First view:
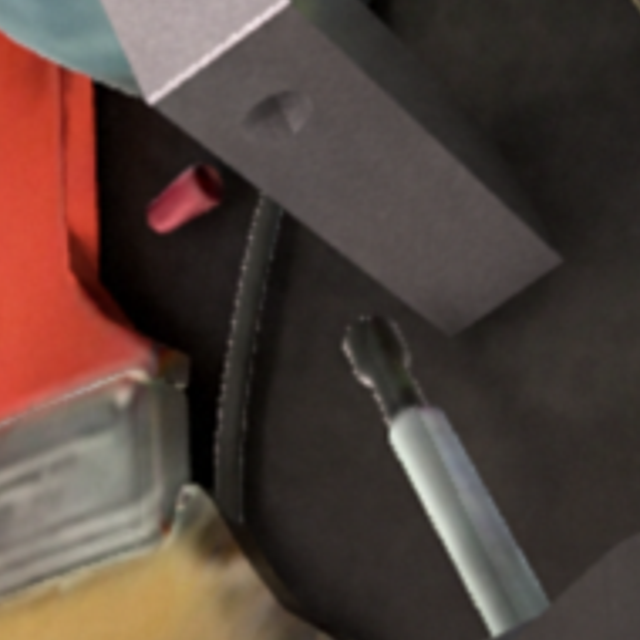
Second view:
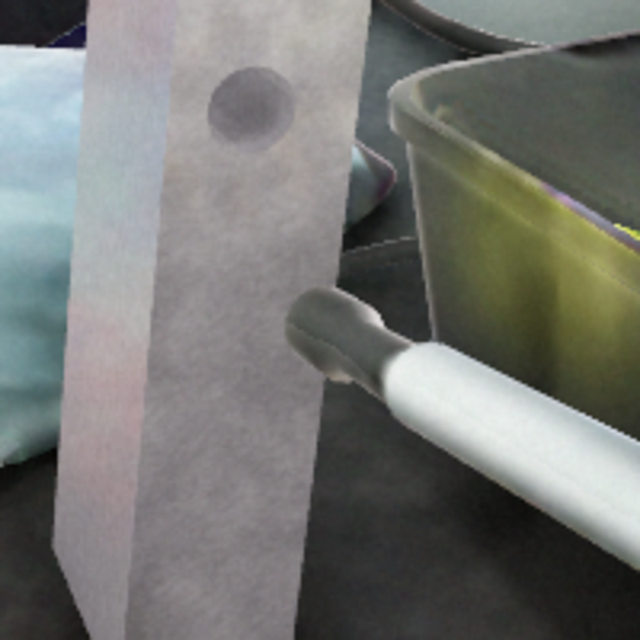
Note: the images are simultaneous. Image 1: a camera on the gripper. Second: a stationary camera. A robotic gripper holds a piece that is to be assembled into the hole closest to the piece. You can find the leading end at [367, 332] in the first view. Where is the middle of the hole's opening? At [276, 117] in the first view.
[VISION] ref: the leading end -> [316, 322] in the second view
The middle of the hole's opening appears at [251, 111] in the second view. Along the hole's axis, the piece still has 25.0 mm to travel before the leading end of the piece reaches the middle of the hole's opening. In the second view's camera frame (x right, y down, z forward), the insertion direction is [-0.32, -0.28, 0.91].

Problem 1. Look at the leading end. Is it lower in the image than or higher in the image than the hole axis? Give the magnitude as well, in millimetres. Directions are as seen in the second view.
Lower, 8.1 mm
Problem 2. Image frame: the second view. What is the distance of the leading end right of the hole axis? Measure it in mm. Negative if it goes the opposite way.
-4.8
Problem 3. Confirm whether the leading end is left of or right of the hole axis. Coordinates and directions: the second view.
Left
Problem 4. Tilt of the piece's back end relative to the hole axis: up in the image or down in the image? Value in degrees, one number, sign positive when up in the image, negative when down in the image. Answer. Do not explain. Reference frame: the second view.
9.5
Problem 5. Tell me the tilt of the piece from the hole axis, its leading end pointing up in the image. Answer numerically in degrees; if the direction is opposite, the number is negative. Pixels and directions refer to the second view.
-9.5
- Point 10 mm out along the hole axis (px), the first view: [309, 181]
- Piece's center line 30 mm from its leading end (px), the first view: [477, 536]
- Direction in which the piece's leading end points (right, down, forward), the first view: [-0.31, -0.58, 0.75]
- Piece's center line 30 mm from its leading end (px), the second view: [586, 475]
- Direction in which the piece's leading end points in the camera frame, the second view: [-0.39, -0.11, 0.91]
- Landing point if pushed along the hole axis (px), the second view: [201, 200]
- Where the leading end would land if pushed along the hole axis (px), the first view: [284, 167]
